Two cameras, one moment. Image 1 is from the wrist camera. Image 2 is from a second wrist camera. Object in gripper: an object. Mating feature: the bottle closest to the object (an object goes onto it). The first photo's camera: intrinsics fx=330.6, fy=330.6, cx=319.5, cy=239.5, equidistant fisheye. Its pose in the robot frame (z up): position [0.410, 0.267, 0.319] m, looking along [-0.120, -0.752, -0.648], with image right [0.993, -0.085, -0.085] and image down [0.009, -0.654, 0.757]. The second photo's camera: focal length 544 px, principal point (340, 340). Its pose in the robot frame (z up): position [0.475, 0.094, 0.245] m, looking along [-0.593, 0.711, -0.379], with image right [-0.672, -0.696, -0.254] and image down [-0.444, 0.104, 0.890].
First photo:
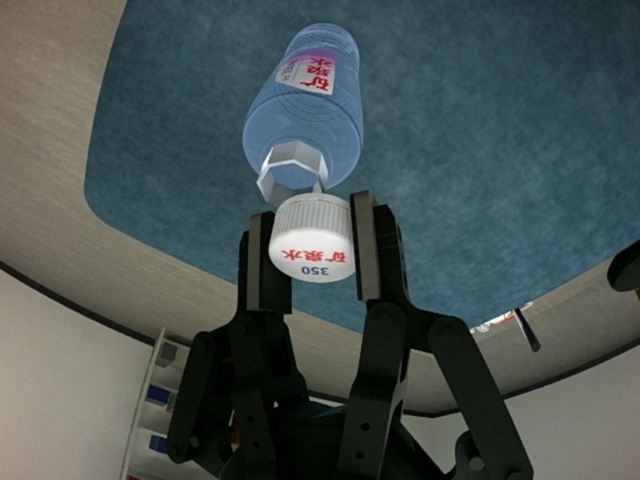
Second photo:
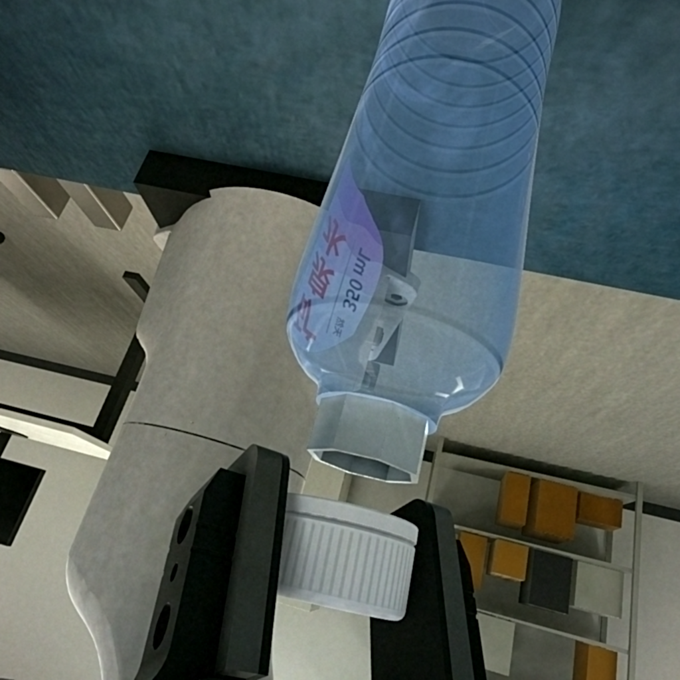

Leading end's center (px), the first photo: (318, 223)
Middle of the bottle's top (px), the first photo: (290, 187)
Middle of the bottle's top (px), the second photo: (362, 466)
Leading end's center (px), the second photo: (337, 512)
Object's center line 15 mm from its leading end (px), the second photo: (321, 591)
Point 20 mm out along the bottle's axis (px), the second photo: (341, 555)
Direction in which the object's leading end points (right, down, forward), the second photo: [0.20, -0.89, 0.41]
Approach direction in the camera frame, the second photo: [0.25, -0.89, 0.38]
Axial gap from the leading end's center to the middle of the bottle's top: 12.6 mm
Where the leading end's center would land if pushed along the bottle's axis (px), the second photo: (352, 452)
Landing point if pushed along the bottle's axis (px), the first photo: (321, 200)

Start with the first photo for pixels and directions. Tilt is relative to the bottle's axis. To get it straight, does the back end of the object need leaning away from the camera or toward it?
Toward the camera

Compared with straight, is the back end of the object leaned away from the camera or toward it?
Away from the camera

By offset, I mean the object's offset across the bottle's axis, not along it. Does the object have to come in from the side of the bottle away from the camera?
Yes

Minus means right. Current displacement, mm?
-12.9 mm

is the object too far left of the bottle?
no

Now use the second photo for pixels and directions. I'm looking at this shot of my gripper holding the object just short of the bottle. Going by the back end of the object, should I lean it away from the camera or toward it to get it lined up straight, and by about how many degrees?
Away from the camera, 2°

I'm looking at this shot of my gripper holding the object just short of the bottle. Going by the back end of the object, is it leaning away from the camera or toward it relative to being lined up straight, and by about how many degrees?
Toward the camera, 2°
